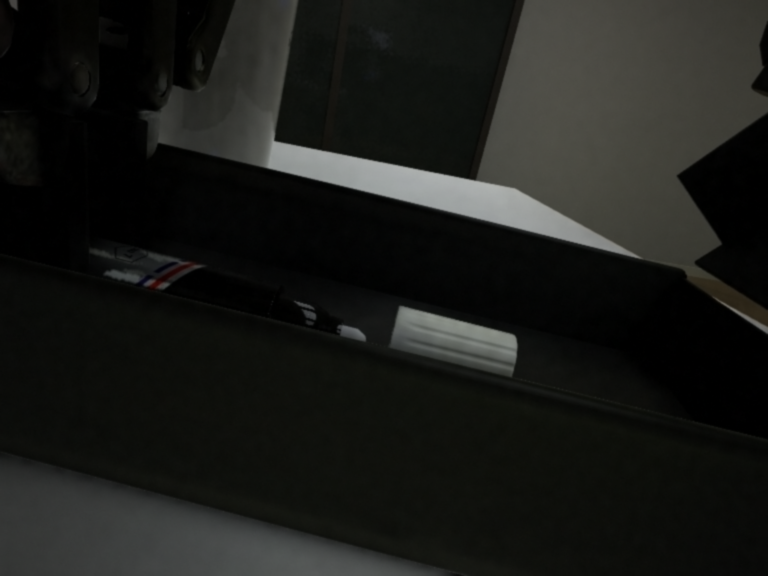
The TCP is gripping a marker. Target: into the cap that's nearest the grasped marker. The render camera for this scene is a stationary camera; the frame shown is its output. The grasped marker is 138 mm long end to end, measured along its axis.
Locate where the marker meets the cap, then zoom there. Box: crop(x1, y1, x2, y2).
crop(220, 260, 430, 470)
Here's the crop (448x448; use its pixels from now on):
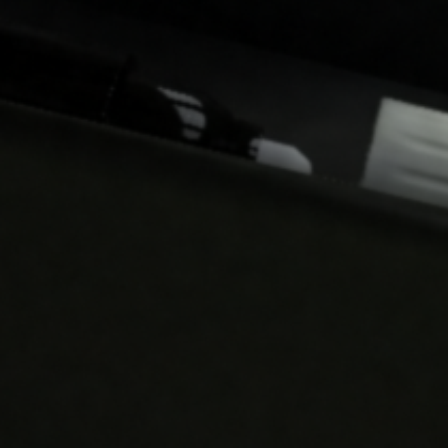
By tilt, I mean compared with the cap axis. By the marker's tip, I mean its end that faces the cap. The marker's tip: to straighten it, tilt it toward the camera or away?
Toward, by 4°.
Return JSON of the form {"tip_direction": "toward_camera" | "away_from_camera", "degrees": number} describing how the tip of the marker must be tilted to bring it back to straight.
{"tip_direction": "toward_camera", "degrees": 4}
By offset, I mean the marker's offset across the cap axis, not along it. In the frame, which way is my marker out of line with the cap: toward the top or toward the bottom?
bottom
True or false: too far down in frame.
True
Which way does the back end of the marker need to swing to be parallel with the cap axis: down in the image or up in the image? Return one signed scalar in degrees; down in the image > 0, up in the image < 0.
0
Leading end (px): [312, 172]
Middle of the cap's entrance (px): [366, 157]
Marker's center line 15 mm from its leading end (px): [174, 137]
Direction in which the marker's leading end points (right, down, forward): [0.97, 0.25, 0.04]
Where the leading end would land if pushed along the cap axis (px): [360, 183]
